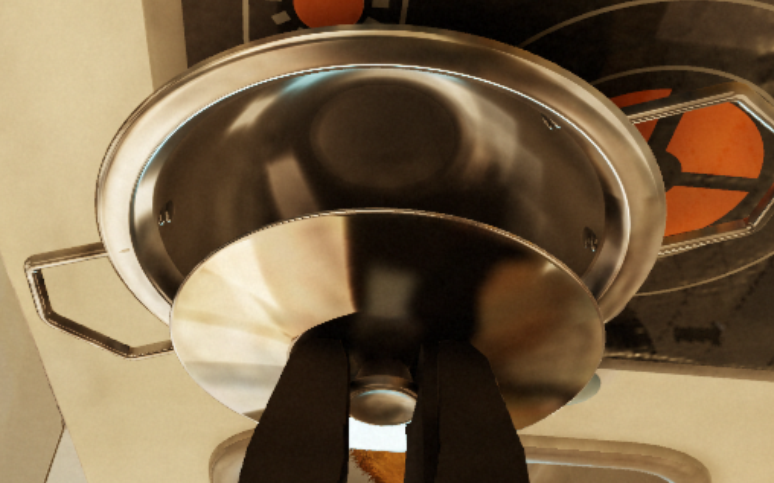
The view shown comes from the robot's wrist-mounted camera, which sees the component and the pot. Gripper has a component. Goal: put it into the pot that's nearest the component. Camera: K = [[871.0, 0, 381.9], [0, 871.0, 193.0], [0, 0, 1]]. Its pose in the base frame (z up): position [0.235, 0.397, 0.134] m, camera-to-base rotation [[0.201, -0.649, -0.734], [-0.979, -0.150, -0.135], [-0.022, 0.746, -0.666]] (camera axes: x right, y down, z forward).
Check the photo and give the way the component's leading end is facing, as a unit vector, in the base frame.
[-0.01, -0.02, -1.00]
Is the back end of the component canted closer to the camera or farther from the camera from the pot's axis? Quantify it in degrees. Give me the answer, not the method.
0.8 deg closer
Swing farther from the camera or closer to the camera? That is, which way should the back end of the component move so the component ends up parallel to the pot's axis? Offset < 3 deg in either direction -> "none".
none
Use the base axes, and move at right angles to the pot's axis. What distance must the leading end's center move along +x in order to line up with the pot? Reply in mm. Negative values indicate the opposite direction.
+18.0
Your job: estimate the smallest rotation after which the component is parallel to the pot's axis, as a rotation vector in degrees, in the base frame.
[1, -1, 0]
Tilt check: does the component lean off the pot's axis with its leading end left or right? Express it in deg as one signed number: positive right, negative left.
+1.1
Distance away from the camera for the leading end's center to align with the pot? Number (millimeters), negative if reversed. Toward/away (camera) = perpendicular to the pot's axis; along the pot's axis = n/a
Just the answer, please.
-18.6
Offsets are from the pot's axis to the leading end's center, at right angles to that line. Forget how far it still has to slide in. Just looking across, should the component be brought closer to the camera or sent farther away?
closer
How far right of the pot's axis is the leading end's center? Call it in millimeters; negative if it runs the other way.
+1.3
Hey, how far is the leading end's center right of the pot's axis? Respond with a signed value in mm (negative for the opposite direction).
+1.3
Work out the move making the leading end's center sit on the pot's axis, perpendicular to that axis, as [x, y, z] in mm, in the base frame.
[18.0, 4.8, 0.0]
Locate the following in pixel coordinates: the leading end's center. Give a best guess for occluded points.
[385, 349]
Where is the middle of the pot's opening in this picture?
[381, 253]
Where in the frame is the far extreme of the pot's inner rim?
[378, 375]
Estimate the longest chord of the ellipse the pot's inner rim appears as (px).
487
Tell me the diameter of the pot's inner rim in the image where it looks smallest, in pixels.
306
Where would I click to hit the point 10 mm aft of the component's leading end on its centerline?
[383, 395]
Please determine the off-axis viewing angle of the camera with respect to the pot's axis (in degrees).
52.2
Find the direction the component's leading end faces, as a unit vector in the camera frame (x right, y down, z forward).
[0.04, -0.74, 0.68]
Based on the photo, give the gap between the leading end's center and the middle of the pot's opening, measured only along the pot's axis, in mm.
9.0
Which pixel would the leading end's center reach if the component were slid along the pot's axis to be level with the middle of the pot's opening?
[386, 310]
